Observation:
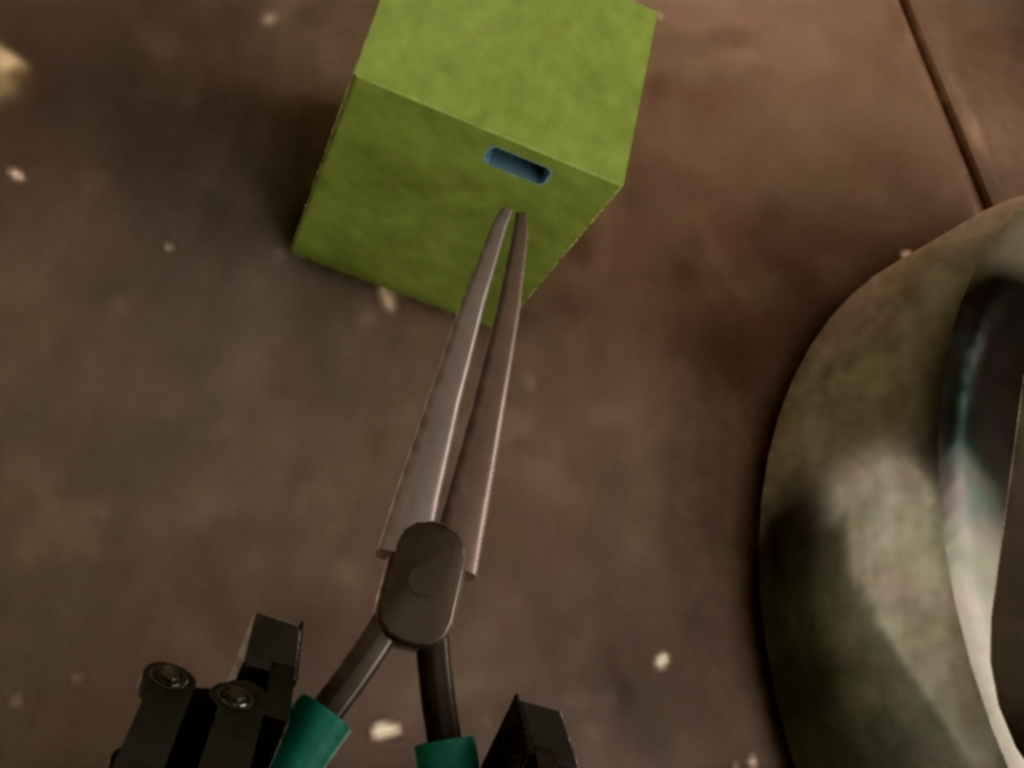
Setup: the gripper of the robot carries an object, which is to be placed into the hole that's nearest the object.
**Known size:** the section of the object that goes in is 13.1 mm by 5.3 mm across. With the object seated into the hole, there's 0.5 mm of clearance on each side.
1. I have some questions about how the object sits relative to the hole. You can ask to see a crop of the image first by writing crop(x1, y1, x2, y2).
crop(320, 120, 640, 440)
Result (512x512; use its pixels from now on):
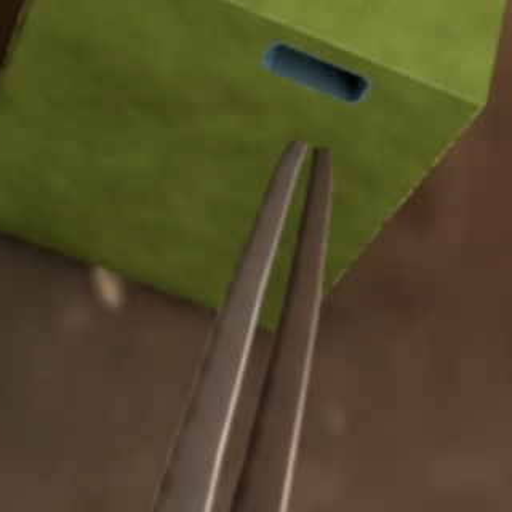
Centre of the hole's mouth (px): x=315, y=73
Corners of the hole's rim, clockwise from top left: x=275, y=41, x=371, y=80, x=354, y=104, x=260, y=66
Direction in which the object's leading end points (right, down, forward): [0.20, -0.89, 0.42]
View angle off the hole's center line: 53°
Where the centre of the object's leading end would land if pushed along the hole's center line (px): x=319, y=110
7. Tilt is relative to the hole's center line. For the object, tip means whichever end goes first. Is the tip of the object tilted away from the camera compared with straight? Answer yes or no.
no
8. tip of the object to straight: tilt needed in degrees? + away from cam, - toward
+2°
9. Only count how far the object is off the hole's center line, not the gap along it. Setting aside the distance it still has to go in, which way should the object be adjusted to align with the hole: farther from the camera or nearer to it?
Nearer
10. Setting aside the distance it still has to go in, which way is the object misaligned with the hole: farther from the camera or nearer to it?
Farther
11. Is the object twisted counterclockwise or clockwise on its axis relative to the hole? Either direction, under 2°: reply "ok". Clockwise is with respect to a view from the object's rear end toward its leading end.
Counterclockwise
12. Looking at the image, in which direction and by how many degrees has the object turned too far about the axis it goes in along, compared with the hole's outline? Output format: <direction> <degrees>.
counterclockwise 7
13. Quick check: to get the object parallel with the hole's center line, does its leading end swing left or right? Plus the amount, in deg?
0°
